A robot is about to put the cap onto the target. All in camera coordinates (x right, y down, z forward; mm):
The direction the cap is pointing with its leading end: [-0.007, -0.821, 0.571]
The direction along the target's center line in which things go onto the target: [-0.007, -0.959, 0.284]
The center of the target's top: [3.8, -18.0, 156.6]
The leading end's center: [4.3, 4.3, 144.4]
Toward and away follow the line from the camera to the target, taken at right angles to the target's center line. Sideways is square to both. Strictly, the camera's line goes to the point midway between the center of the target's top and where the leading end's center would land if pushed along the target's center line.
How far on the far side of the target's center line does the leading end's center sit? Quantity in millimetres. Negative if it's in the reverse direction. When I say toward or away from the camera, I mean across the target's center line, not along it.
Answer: -5.3
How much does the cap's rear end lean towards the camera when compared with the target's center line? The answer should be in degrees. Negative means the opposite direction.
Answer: 18
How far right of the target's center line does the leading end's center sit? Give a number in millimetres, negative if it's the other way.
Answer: 0.5
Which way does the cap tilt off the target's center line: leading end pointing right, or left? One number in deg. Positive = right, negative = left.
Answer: -1
